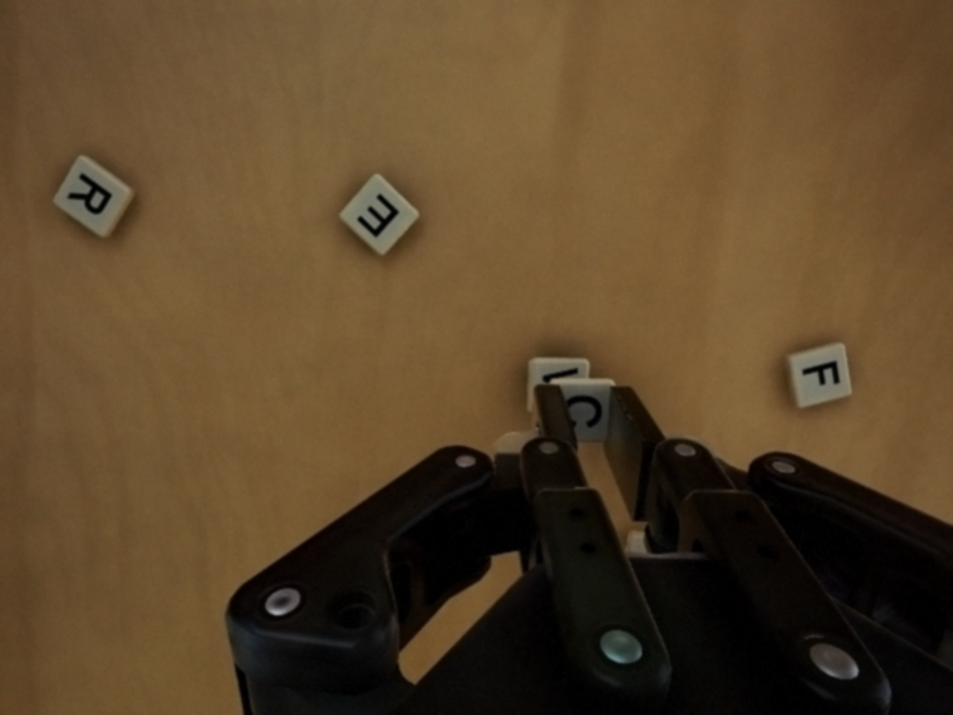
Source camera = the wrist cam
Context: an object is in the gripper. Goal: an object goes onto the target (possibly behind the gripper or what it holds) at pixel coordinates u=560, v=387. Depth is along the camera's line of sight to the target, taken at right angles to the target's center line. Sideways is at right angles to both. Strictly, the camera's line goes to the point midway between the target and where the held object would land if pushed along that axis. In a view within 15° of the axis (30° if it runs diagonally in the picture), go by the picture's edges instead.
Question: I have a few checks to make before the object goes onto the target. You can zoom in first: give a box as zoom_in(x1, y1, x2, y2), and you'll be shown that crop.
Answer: zoom_in(470, 300, 620, 450)
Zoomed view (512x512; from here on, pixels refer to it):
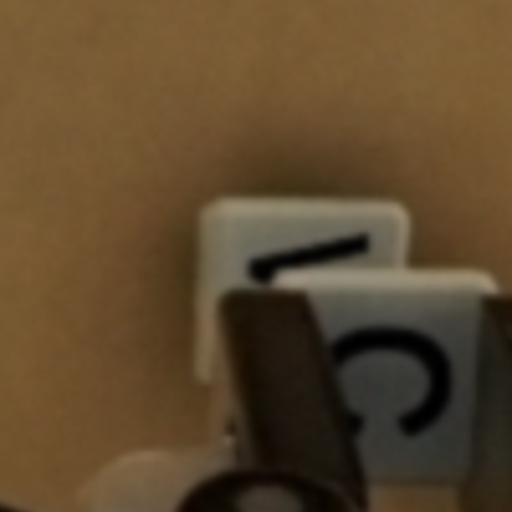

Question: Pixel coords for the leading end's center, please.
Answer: [374, 369]

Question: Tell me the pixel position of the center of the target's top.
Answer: [308, 301]

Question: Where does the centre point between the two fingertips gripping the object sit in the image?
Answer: [375, 392]

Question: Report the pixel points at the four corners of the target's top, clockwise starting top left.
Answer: [213, 205], [411, 208], [400, 395], [206, 391]

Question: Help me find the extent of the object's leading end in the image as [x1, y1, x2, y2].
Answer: [261, 265, 491, 470]

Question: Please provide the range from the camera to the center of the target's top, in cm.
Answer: 19.4 cm

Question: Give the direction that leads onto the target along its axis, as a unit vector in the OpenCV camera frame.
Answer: [0.01, -0.22, 0.98]

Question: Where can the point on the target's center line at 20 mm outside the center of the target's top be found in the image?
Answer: [337, 363]

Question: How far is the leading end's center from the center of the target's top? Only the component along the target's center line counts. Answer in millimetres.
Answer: 20.6 mm

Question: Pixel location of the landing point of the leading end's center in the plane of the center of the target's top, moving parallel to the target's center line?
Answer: [340, 305]

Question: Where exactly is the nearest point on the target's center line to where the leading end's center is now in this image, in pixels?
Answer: [338, 365]

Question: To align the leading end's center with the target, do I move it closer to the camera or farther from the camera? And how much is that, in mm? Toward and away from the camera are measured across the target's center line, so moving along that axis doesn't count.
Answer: closer, 1.8 mm

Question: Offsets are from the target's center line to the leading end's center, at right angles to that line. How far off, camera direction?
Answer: 1.8 mm too far from the camera.
